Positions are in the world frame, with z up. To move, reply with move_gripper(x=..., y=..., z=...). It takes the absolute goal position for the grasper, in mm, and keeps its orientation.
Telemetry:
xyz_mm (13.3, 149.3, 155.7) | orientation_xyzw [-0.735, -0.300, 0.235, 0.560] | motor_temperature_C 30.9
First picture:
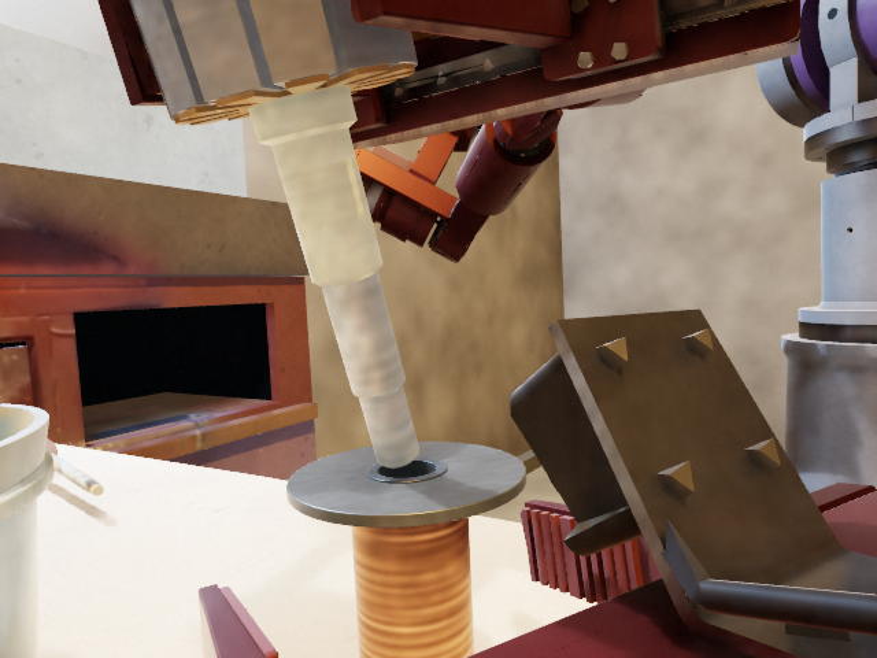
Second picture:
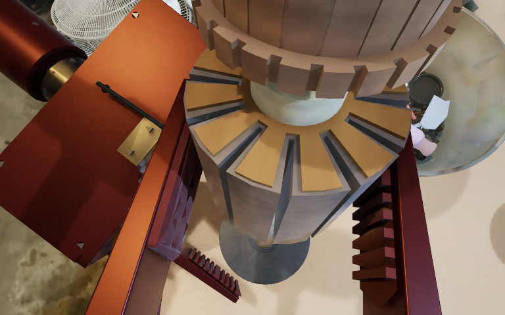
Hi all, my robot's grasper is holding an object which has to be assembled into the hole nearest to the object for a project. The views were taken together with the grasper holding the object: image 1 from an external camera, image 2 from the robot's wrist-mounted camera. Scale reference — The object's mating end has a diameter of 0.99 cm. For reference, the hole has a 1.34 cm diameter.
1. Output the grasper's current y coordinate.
149.3
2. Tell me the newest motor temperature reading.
30.9 C
